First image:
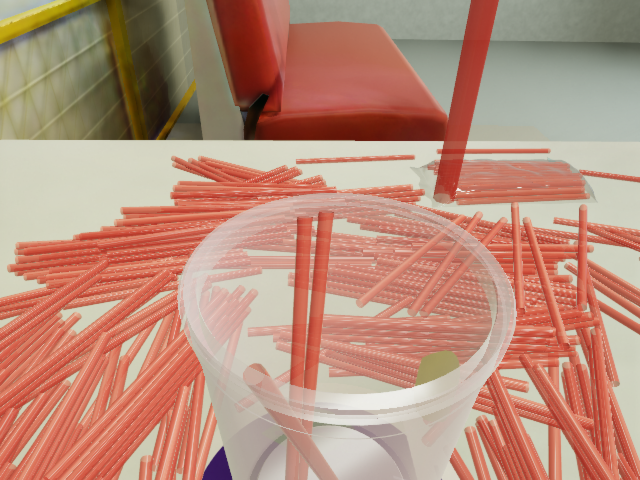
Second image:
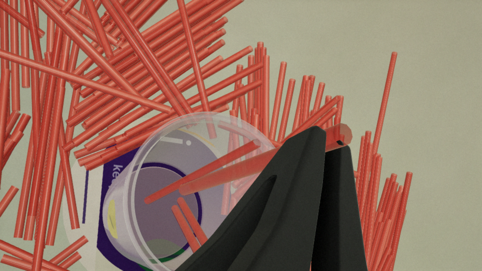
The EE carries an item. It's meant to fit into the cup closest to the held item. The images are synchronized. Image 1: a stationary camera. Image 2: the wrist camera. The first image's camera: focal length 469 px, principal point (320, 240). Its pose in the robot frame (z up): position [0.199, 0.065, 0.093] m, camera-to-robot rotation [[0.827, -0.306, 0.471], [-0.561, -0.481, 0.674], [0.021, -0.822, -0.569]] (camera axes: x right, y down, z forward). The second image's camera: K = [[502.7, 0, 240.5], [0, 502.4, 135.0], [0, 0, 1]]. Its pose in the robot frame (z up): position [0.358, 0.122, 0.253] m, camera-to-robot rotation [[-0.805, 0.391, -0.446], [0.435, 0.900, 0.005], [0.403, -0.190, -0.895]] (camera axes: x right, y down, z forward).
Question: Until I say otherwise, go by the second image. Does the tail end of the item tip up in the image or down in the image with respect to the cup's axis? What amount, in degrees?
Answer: 0.6 degrees up
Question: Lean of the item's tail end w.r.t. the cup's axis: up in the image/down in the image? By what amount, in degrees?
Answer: 0.6 degrees up
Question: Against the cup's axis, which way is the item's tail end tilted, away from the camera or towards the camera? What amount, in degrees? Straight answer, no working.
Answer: 0.2 degrees towards
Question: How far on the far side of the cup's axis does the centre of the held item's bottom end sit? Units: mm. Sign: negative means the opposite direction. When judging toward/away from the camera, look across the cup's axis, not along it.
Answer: -22.9
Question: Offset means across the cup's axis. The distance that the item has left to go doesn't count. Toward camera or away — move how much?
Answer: 22.9 mm away from the camera.
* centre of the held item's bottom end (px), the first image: (443, 198)
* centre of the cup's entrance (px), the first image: (345, 271)
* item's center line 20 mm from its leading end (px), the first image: (459, 124)
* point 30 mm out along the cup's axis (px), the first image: (351, 177)
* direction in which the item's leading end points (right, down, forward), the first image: [-0.03, 0.82, 0.58]
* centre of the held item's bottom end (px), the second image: (184, 189)
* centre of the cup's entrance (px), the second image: (215, 199)
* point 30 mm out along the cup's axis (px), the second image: (238, 194)
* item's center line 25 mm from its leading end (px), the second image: (202, 183)
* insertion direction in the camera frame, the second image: [-0.40, 0.19, 0.90]
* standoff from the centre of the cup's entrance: 23.9 mm
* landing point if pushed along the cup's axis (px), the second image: (169, 194)
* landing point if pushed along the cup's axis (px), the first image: (429, 270)
